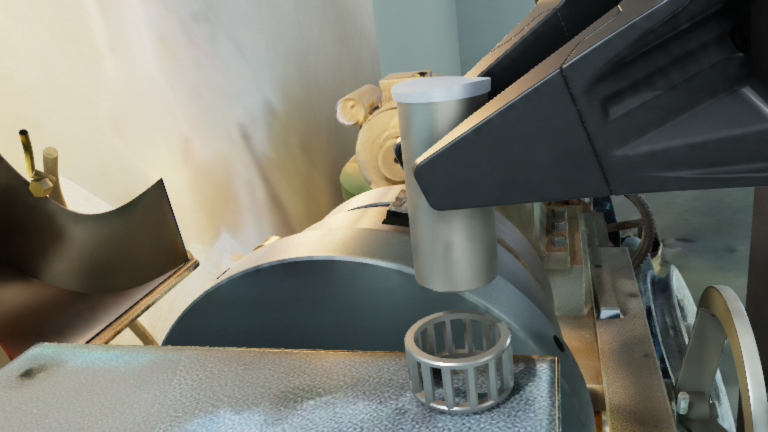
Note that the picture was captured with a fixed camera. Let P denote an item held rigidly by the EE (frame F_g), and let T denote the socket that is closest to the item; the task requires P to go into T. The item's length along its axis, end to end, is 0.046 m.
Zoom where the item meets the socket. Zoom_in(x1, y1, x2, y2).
zoom_in(240, 10, 650, 420)
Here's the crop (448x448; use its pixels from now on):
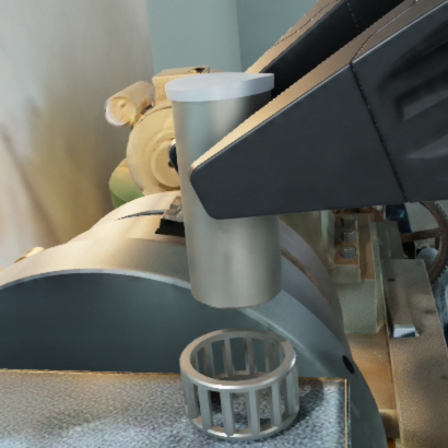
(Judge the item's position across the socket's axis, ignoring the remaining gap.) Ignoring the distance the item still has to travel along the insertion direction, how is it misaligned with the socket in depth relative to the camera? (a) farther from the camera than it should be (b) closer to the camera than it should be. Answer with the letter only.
a
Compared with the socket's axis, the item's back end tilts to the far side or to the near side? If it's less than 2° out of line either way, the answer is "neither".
neither
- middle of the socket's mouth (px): (236, 354)
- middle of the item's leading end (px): (236, 290)
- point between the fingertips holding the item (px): (189, 188)
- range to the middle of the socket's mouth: 15.1 cm
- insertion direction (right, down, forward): [0.12, 0.94, 0.33]
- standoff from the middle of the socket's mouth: 1.15 cm
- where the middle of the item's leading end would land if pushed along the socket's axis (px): (241, 336)
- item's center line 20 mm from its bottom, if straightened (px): (229, 203)
